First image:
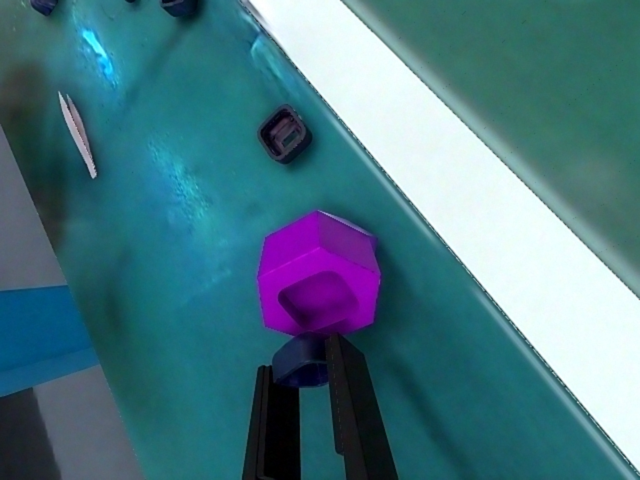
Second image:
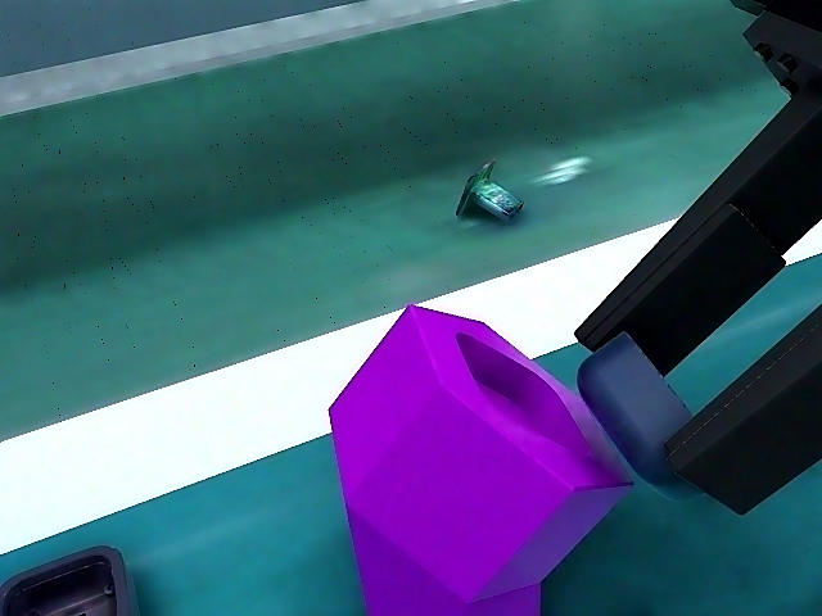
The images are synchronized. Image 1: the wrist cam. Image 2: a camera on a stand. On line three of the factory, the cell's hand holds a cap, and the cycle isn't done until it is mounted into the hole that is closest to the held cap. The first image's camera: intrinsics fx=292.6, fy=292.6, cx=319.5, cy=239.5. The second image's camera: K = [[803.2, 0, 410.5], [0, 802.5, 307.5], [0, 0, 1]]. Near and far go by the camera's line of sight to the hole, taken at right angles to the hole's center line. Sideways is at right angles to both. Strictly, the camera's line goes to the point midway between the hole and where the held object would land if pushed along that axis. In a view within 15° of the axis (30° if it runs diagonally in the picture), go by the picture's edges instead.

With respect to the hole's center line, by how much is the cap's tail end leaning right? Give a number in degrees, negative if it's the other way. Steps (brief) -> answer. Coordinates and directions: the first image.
Leading end at [309, 343]
10 mm back along its center line: [312, 363]
If it were straight, that would be at [309, 361]
The difference has a component of 2.9 px right
At about 2.17 px/mm, that's 2.9 / 2.17 = 1.3 mm
Its tail end leans asin(1.3 / 10) = 7° that way, so its leading end points left
Answer: +7
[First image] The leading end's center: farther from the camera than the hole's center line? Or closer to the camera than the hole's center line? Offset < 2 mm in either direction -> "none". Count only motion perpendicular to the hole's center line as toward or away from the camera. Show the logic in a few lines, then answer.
The first image: leading end at [309, 343], hole at [319, 302]
The second image: leading end at [618, 444], hole at [521, 392]
Let g be the gap along the axis, d the offset away from the first image's camera, and s the offset to the right in the first image
s ≈ -5.5 mm
In the first image it looks 18.9 mm out along the axis: 0.72 g + 0.7 d + 0.02 s = 18.9
In the second image it looks 21.9 mm across the axis (right is positive): 0.99 d - 0.14 s = 21.9
Solving: g = 5.7 mm, d = 21.3 mm
Answer: Farther
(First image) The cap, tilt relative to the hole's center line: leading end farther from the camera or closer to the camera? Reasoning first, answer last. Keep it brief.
If it were straight, the cap would be seen about 53° from end-on
It's seen about 67° from end-on
Its tail end leans 67 - 53 = 14° farther from the camera, so its leading end points closer to the camera
Answer: Closer
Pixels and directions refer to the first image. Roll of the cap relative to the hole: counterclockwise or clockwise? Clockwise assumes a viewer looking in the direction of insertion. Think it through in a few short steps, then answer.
Across its leading end, its midline runs from [285, 340] to [330, 345]
Matched to the hole, that would run from [294, 334] to [321, 350]
So it's rolled about 26° counterclockwise
Answer: Counterclockwise
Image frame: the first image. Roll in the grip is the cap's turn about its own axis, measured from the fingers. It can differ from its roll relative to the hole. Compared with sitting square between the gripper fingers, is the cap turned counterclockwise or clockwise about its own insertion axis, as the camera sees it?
Counterclockwise
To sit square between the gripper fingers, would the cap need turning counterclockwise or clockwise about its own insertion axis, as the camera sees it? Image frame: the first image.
Clockwise
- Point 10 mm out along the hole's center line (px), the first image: [320, 319]
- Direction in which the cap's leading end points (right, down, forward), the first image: [-0.18, -0.73, 0.66]
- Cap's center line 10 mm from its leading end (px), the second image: [658, 416]
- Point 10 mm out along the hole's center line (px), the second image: [551, 358]
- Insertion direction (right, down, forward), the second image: [-0.58, 0.76, 0.30]
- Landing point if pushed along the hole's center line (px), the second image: [600, 463]
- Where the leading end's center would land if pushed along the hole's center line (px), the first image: [309, 333]
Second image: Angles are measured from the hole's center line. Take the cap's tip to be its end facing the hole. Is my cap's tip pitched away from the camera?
No.
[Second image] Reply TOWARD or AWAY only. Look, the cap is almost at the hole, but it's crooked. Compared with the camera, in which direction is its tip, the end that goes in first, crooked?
TOWARD
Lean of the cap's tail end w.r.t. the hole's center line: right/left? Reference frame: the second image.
Right
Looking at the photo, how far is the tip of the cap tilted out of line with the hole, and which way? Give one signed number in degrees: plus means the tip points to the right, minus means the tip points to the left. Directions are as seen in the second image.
-12°
